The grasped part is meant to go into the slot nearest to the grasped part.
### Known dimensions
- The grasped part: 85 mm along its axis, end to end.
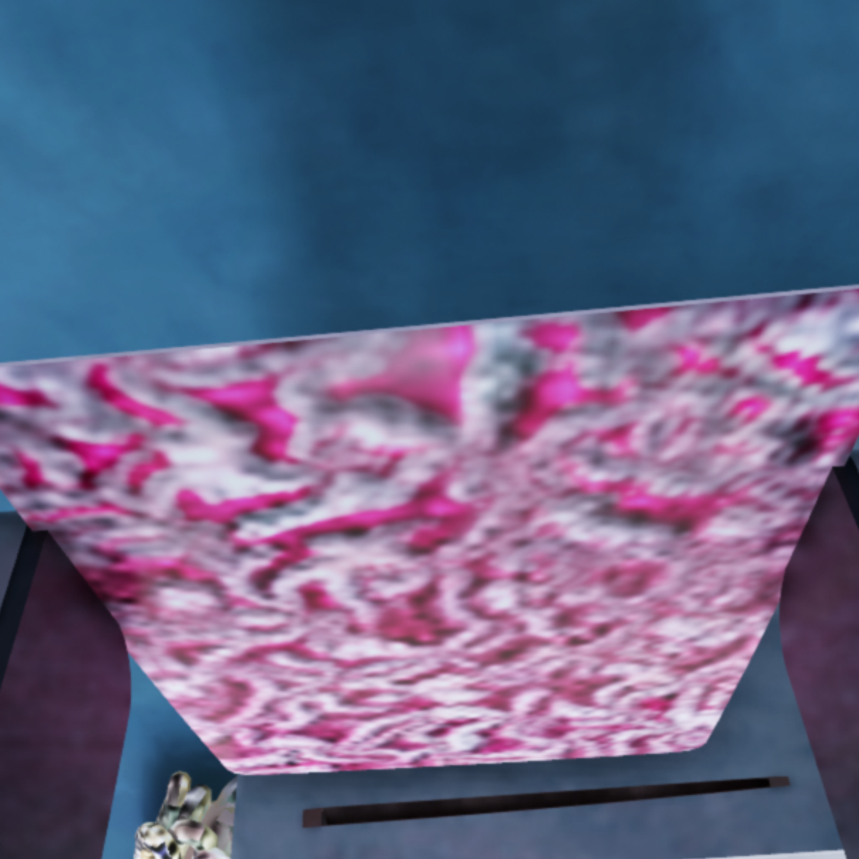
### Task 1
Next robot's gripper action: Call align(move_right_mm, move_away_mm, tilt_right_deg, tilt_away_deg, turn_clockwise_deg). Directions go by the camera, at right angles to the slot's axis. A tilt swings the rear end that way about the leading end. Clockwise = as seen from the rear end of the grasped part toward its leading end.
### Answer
align(9.1, 0.2, -2, 12, 0)
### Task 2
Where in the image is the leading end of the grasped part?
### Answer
(466, 763)
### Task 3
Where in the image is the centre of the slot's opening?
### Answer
(543, 800)
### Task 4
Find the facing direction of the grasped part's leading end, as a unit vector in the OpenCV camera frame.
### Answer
[0.06, 0.43, 0.90]
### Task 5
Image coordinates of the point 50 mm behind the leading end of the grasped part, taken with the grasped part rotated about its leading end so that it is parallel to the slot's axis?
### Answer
(423, 490)
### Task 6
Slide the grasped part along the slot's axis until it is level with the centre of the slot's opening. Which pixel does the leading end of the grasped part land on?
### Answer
(473, 808)
